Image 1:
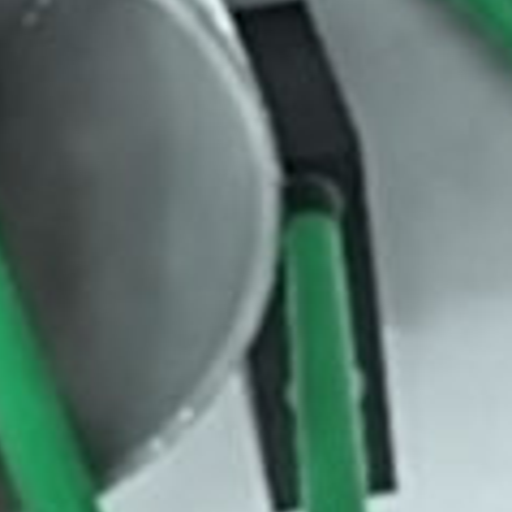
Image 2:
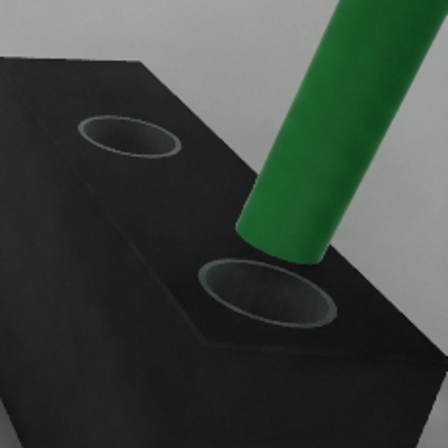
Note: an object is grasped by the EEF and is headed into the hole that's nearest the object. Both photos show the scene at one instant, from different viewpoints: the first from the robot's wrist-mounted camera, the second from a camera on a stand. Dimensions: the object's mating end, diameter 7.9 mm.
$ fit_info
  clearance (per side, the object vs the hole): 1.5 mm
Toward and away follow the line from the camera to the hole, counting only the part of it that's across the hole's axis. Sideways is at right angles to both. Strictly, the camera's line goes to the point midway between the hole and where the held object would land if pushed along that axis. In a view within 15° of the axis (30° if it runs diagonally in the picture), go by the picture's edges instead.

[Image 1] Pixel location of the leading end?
[311, 235]

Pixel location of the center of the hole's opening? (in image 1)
[301, 210]

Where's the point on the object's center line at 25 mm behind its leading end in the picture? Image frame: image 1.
[321, 352]

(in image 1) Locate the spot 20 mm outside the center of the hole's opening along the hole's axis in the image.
[328, 295]

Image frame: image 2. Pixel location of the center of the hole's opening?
[266, 291]

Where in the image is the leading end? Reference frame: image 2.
[277, 242]

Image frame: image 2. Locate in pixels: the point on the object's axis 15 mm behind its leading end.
[341, 112]

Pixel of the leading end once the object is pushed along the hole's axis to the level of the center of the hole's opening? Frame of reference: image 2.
[262, 291]

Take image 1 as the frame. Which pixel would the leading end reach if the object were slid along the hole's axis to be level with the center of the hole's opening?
[303, 210]

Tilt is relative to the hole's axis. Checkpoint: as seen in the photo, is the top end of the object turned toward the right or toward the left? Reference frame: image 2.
right

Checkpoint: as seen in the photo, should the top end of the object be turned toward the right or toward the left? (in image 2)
left

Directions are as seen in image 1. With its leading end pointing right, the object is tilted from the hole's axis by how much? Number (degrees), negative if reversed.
8

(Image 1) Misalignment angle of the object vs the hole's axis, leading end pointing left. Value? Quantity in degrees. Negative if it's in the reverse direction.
-8
